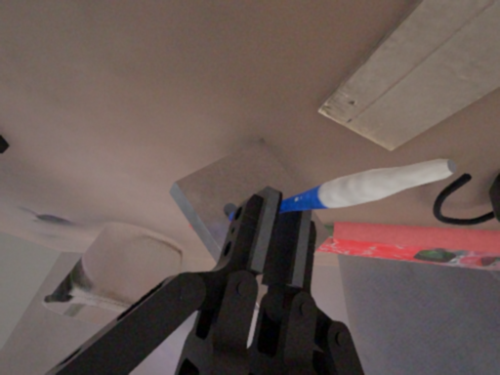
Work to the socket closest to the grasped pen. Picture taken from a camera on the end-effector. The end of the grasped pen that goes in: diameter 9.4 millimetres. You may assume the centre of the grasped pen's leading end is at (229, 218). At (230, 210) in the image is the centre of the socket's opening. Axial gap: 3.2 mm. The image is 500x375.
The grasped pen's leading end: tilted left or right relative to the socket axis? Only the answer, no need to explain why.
Right

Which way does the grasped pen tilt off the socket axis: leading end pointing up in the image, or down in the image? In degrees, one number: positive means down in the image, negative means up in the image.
-11

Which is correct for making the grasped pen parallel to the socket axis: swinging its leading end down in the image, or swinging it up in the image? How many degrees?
Down, 11°

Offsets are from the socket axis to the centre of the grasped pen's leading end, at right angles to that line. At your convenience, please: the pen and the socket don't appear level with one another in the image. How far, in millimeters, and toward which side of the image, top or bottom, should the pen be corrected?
Toward the top, 7.9 mm

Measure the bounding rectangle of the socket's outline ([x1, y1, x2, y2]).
[223, 203, 237, 217]

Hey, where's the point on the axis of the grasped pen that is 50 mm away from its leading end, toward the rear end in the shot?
(256, 212)

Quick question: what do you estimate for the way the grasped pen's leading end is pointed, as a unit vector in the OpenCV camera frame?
[-0.39, 0.18, 0.90]

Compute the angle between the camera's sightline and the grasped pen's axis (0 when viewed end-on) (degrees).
18°

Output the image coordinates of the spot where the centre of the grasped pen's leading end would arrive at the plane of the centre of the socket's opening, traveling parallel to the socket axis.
(227, 219)

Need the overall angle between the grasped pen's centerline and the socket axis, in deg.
11°
